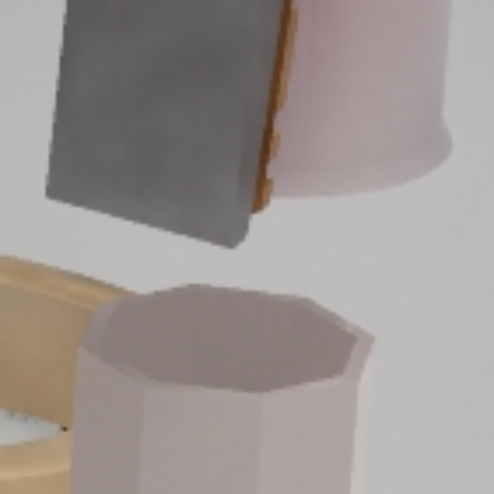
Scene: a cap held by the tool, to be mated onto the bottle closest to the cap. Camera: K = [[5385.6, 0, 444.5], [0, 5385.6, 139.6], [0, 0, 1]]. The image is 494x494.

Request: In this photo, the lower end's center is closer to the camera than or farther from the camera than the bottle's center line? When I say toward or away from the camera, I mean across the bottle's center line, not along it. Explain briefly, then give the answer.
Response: Lower end at (253, 128), bottle at (226, 340)
Gap along the axis ≈ 19.0 mm
Pushed straight on, it lands at (237, 350)
Its miss has a component of 8.7 px closer to the camera
Scale that way ≈ 4.74 px/mm
Offset = 8.7 / 4.74 = 1.8 mm
So: closer
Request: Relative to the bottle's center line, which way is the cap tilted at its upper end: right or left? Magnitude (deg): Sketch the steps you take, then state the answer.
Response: Lower end at (253, 128)
10 mm back along its center line: (261, 8)
If it were straight, that would be at (261, 8)
The difference has a component of 0.0 px right
At about 12.77 px/mm, that's 0.0 / 12.77 = 0.0 mm
Its upper end leans asin(0.0 / 10) = 0° that way
So: 0°
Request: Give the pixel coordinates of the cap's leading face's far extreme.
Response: (257, 64)
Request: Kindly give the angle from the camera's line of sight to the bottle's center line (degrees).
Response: 68°
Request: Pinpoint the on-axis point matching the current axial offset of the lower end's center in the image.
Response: (242, 119)
